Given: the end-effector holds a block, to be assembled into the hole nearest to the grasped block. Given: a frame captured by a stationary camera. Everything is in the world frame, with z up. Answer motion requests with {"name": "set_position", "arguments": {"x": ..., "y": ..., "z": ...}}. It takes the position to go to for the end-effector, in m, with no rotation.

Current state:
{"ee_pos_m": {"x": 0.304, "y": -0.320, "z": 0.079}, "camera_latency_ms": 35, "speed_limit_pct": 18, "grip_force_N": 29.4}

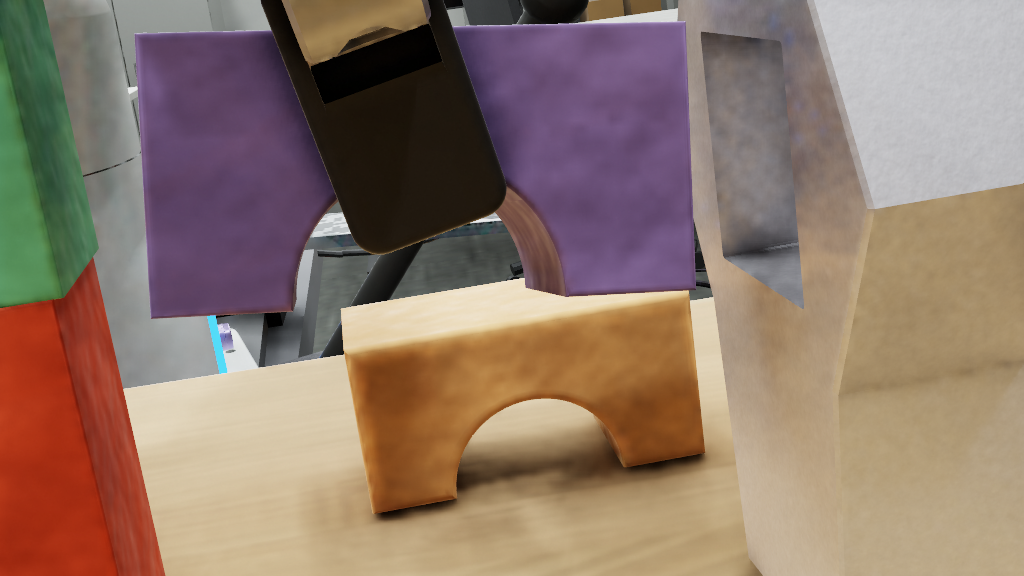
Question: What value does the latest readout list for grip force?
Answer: 29.4 N

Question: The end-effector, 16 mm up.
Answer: {"name": "set_position", "arguments": {"x": 0.304, "y": -0.320, "z": 0.095}}
